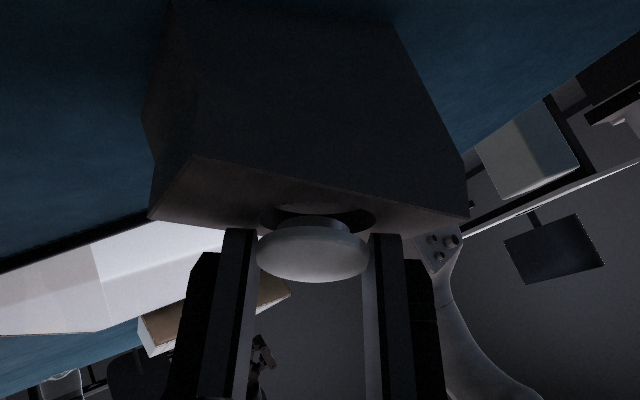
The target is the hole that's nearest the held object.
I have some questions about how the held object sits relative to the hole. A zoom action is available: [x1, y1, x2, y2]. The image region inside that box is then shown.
[200, 130, 400, 330]
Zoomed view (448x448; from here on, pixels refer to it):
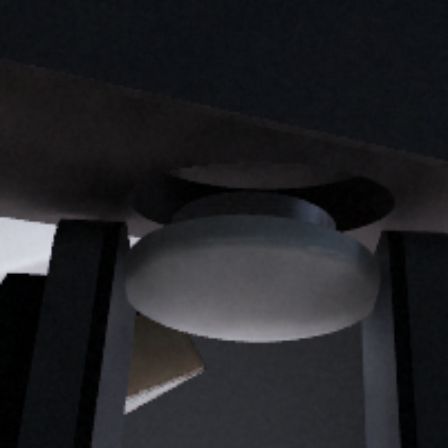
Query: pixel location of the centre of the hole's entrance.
x=261, y=205
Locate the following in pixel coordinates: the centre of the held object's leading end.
x=253, y=230
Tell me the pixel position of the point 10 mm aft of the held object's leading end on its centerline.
x=250, y=312
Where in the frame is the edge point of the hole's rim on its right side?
x=394, y=207
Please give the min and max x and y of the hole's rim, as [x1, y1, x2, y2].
[128, 162, 394, 238]
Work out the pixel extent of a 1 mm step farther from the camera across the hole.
2.4
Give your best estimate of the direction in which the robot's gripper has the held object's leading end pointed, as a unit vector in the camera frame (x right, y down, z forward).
[0.03, -0.86, 0.50]
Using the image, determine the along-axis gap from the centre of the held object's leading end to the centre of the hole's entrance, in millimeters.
2.9 mm
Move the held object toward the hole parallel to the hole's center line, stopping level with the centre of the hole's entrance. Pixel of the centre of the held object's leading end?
x=254, y=206
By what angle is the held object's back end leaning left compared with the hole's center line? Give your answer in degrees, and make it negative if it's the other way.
1
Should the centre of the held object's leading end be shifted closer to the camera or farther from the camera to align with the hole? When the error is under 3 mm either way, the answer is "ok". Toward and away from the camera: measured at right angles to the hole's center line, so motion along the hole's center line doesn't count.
ok
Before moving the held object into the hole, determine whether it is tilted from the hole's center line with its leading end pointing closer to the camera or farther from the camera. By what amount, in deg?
farther, 11°
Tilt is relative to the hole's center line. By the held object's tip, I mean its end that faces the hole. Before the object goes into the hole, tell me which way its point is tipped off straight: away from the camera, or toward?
Away
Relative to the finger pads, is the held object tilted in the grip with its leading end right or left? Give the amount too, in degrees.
0°
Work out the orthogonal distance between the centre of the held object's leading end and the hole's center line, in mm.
1.0 mm
